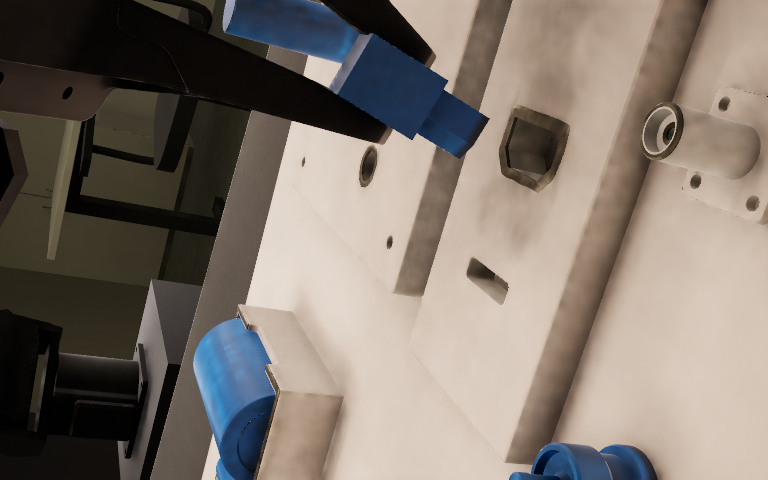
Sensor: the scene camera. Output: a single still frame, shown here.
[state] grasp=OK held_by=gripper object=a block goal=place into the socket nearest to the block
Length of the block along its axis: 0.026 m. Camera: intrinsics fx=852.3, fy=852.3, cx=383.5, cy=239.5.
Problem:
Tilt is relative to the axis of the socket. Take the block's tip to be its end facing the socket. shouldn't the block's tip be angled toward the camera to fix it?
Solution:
no
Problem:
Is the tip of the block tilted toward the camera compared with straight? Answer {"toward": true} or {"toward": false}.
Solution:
{"toward": true}
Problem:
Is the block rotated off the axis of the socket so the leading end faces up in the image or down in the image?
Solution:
Down
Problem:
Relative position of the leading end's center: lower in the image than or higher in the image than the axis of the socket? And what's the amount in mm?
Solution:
0 mm
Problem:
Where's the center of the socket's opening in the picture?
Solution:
[529, 149]
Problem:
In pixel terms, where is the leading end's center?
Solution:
[465, 135]
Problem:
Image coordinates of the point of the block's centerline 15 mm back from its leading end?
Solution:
[398, 92]
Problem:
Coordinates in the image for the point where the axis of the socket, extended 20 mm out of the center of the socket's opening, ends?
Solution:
[438, 127]
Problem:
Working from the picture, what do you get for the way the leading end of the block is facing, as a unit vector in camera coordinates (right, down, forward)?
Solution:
[0.84, 0.48, 0.23]
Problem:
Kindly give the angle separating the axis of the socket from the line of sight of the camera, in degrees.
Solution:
59 deg
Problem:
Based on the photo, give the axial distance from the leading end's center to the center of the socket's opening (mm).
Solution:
15 mm
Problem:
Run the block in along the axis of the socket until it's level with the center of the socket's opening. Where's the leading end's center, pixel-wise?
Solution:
[530, 150]
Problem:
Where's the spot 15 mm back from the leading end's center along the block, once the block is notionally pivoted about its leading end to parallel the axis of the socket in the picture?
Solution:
[393, 117]
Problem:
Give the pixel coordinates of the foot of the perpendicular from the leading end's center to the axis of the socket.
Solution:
[464, 133]
